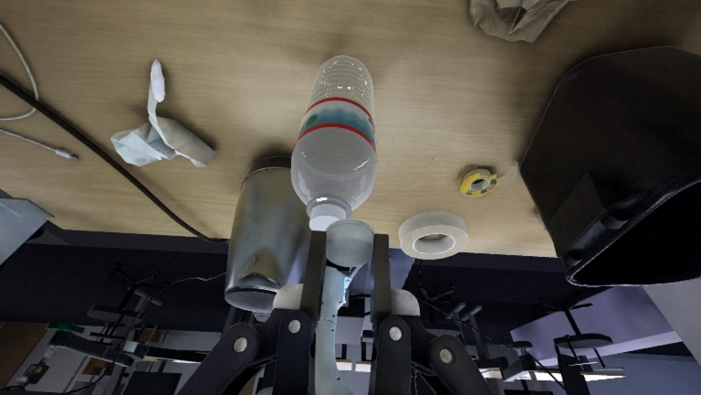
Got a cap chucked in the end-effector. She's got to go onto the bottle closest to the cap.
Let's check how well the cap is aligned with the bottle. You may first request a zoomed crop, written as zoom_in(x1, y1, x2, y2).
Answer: zoom_in(290, 130, 450, 290)
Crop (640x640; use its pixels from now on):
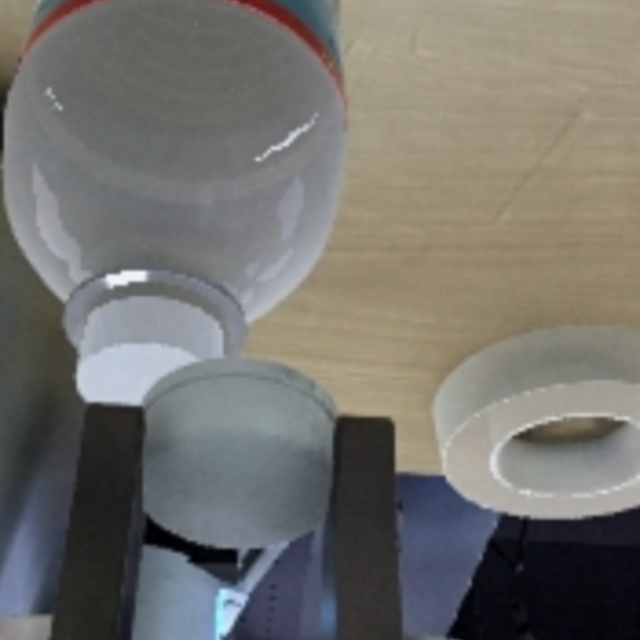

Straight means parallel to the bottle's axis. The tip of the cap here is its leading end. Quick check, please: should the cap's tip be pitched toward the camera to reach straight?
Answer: Yes

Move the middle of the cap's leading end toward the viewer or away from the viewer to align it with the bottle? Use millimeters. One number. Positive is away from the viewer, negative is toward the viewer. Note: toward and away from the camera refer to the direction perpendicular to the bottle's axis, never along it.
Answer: +9

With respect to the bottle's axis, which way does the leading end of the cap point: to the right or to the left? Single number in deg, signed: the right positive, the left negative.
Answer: +1.0

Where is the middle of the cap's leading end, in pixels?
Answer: (239,425)

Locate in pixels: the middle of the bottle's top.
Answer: (149,387)

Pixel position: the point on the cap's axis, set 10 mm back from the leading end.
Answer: (235,485)

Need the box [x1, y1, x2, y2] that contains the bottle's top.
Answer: [76, 343, 221, 426]

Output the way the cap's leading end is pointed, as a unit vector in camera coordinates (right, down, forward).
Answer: [0.04, -0.66, 0.75]

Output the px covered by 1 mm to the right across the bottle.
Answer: 6.6

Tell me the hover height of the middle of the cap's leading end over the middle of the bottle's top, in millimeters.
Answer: 11

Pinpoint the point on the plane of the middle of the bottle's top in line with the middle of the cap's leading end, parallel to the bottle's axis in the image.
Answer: (241,361)

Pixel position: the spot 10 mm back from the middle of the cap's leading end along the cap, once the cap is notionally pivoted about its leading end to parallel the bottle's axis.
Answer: (236,491)
